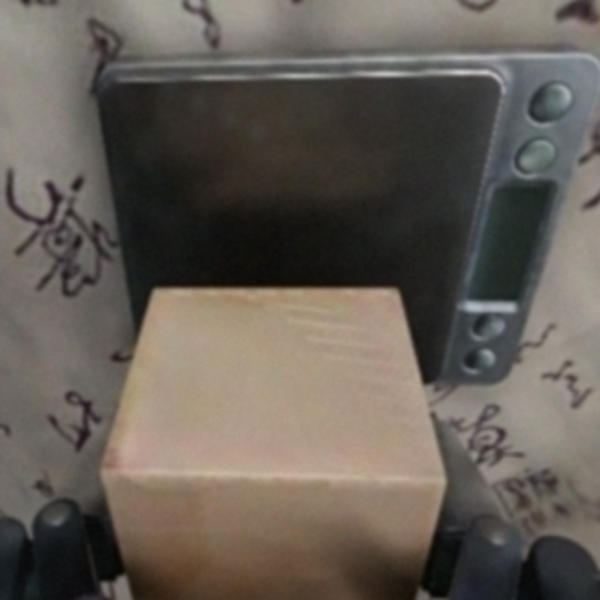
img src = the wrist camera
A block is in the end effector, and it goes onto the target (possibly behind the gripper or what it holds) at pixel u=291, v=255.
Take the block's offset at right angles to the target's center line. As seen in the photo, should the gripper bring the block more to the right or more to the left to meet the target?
It should bring it more to the right.

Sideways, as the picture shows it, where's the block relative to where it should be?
Too far left

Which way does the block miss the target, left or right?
left

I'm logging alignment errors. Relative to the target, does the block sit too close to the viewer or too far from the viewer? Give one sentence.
It sits too far from the viewer.
